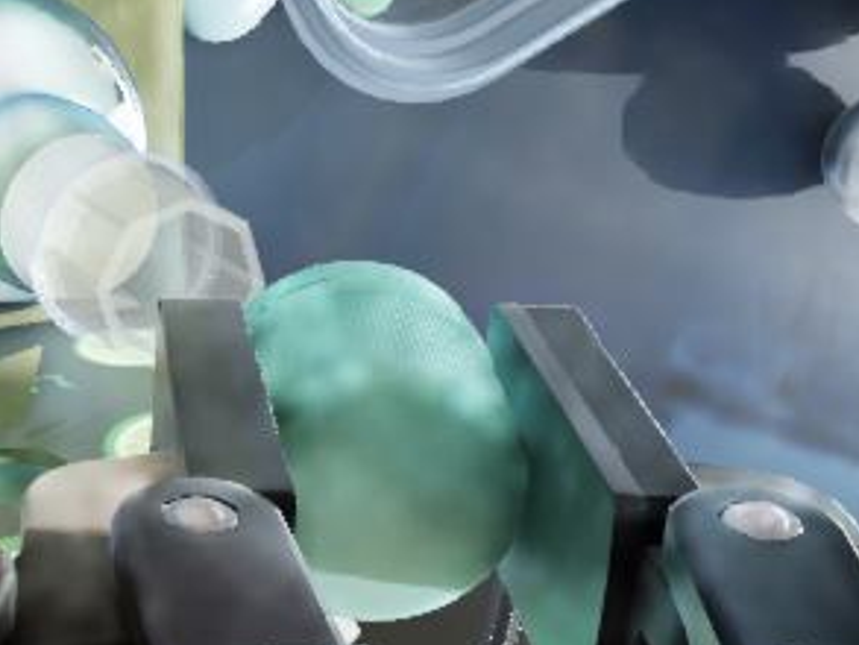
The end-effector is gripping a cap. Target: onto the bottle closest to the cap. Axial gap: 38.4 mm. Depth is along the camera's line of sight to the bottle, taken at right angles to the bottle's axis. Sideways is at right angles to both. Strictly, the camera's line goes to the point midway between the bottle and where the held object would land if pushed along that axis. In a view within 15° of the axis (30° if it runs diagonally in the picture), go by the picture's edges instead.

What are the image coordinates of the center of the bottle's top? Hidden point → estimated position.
(182, 287)
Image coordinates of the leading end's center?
(345, 380)
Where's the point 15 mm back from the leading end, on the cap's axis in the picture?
(372, 465)
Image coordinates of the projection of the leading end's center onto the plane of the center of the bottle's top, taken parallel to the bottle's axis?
(172, 265)
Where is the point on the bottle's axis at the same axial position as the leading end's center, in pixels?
(355, 406)
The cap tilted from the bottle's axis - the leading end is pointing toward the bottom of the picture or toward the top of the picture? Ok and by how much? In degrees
19° up
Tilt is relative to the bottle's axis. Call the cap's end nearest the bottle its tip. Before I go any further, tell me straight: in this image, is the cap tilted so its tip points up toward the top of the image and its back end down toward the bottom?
Yes
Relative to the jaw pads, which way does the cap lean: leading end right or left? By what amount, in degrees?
0°
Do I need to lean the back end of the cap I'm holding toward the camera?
No.
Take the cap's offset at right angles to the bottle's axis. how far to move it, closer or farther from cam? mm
farther, 2.6 mm
